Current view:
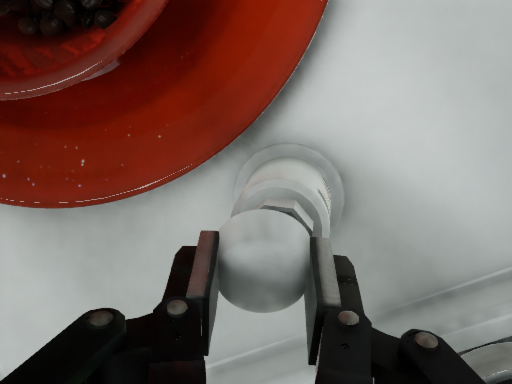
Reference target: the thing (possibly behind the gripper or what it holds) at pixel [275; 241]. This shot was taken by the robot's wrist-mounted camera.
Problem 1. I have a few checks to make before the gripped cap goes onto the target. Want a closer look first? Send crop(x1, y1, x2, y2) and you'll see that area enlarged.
crop(170, 130, 350, 310)
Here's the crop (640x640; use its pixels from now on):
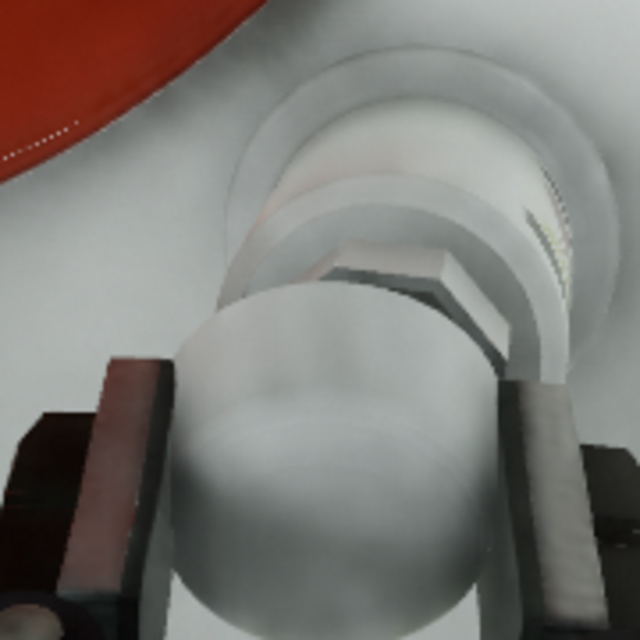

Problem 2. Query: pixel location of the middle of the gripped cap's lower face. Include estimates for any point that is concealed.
[331, 422]

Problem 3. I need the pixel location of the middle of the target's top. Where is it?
[374, 394]

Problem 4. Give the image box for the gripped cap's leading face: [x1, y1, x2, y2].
[158, 282, 505, 549]

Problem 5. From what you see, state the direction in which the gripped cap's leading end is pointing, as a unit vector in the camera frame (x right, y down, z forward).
[0.04, -0.56, 0.83]

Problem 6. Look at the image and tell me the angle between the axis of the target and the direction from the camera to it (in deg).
18°

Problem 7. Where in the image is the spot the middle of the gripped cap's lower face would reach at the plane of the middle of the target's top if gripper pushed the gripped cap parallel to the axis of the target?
[342, 391]

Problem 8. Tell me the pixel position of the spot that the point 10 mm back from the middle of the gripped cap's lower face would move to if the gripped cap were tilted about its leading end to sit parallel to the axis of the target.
[318, 458]

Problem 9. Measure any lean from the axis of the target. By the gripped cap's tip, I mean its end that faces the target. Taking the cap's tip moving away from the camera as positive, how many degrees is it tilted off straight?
-20°

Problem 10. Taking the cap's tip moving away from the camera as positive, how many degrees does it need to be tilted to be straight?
20°

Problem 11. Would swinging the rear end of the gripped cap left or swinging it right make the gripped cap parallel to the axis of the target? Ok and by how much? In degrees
left, 10°

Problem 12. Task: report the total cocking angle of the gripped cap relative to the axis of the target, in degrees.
22°
